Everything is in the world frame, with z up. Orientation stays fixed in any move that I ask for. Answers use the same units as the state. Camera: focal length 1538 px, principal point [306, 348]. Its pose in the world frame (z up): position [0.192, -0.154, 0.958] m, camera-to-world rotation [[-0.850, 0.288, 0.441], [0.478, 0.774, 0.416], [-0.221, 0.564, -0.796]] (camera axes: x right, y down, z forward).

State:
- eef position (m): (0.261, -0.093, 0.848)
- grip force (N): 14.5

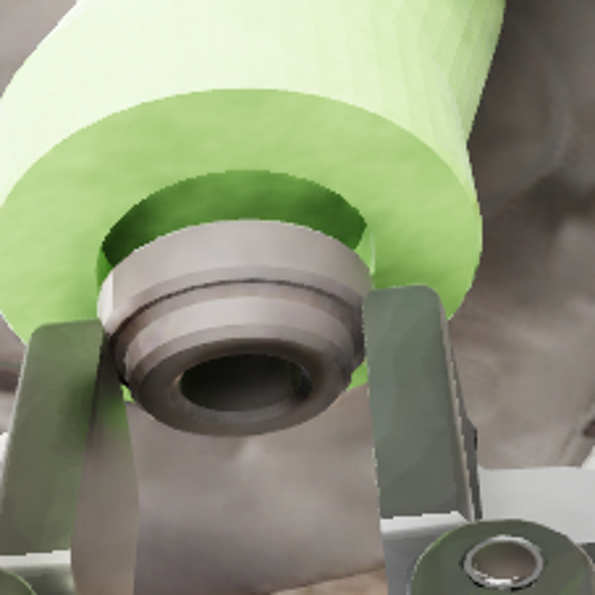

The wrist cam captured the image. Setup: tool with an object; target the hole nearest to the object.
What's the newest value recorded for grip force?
14.5 N

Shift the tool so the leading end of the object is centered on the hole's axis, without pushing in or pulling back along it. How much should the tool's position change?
(0.000, 0.000, 0.000)
